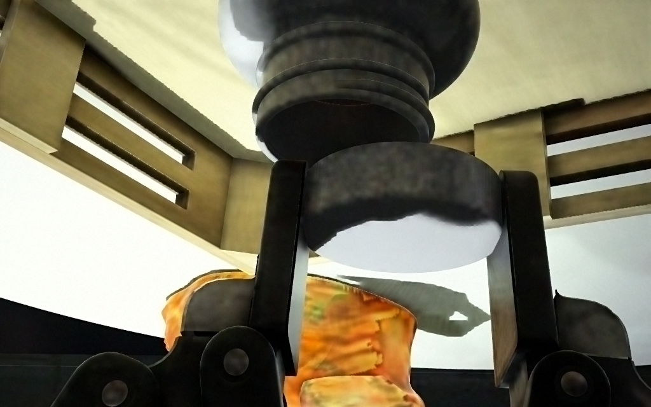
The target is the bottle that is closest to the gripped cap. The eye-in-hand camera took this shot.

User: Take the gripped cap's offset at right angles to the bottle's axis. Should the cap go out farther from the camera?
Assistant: No
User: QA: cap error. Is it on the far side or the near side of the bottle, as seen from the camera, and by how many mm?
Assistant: Far side, 7.4 mm
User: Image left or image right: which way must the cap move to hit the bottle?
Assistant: Image left
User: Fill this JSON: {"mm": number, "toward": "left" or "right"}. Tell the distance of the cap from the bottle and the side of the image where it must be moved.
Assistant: {"mm": 12.4, "toward": "left"}
